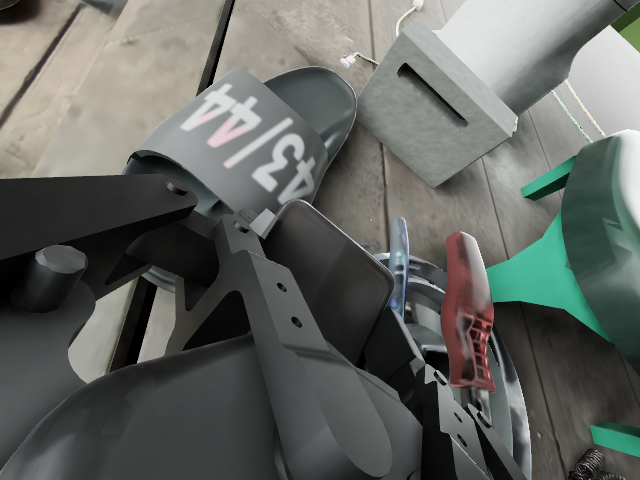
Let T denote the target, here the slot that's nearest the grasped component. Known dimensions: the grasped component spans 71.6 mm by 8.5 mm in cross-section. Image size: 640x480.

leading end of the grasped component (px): (347, 237)
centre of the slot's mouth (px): (432, 98)
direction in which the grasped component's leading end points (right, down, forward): [0.52, -0.77, 0.37]
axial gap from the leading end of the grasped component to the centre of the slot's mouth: 169 mm
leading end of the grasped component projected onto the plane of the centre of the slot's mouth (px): (435, 99)
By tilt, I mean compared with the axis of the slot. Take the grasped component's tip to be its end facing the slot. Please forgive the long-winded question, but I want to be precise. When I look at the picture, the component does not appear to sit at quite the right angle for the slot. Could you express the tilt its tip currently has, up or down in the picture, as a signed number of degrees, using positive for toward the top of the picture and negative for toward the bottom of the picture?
+10°
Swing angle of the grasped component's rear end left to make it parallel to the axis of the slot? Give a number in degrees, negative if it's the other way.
-2
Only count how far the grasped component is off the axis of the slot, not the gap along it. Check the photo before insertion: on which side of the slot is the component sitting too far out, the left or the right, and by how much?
The right, 3 mm
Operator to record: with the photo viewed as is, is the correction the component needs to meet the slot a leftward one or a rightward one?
Leftward
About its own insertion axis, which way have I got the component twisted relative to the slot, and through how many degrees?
Clockwise, through 4 degrees.
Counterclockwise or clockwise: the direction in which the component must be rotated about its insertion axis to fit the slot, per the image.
counterclockwise
